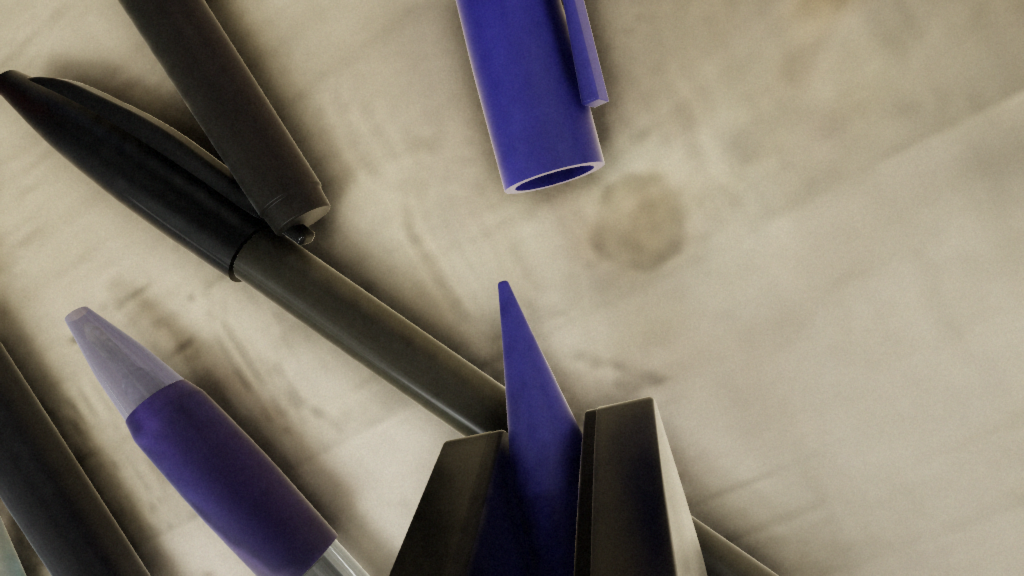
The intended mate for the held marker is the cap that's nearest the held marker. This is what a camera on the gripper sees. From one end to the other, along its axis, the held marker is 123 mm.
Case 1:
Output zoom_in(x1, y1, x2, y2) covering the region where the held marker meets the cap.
zoom_in(230, 70, 730, 570)
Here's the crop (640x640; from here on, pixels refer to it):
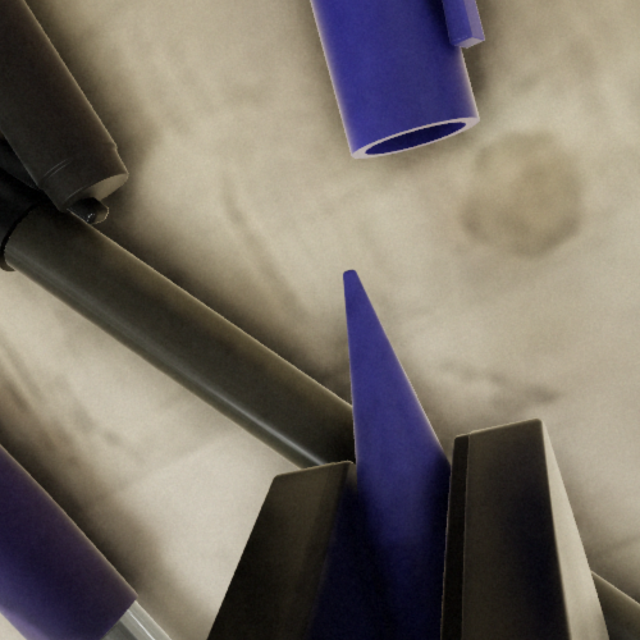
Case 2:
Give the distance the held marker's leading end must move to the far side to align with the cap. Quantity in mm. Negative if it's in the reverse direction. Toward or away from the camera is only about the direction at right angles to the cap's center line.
8.1
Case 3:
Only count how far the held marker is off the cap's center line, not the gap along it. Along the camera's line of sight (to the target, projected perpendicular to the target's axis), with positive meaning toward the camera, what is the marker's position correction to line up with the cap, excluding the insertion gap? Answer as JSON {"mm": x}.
{"mm": -8.1}
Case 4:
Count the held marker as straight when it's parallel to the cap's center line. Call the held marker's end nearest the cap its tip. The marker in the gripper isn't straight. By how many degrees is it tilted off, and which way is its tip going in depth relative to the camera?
6°, tip away from the camera
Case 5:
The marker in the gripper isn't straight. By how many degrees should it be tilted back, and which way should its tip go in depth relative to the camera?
6°, tip toward the camera
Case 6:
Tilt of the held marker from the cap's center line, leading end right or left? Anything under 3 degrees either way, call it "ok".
ok
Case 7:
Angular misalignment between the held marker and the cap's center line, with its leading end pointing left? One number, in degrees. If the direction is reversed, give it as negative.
0
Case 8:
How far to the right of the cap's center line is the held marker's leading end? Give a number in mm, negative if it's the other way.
-8.2
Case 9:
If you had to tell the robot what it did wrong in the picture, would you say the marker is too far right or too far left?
I'd say it's too far left.
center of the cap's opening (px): [415, 138]
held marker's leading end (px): [348, 270]
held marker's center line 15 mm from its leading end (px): [398, 456]
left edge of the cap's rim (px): [364, 152]
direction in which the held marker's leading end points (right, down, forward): [-0.26, -0.96, 0.08]
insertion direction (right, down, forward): [-0.26, -0.97, -0.02]
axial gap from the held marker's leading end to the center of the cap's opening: 9.8 mm
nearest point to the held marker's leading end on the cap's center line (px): [443, 244]
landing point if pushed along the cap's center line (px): [316, 150]
